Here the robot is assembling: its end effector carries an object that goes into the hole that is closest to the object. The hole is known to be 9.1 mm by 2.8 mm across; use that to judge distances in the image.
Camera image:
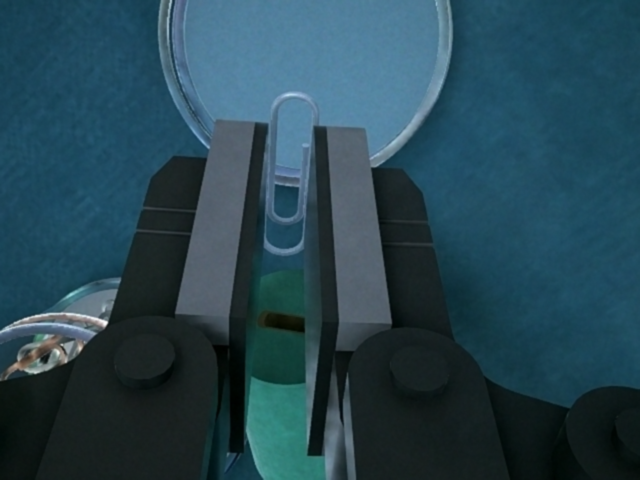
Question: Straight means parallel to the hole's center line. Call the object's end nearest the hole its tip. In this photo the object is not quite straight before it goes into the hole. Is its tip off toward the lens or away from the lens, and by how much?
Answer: Toward the lens, 5°

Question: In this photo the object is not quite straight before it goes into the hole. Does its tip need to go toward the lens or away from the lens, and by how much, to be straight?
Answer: Away from the lens, 5°

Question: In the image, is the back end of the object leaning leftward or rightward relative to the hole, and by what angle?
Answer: Rightward, 9°

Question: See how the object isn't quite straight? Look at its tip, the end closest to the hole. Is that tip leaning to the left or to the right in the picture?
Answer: Left

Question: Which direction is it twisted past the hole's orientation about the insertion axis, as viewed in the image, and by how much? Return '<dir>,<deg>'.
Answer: counterclockwise,13

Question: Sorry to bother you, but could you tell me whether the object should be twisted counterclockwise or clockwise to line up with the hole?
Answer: Clockwise

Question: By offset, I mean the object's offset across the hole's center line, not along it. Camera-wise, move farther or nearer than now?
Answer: Nearer

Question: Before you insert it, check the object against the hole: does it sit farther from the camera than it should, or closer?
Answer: Farther

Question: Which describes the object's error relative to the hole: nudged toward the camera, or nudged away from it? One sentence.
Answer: It's nudged away from the camera.
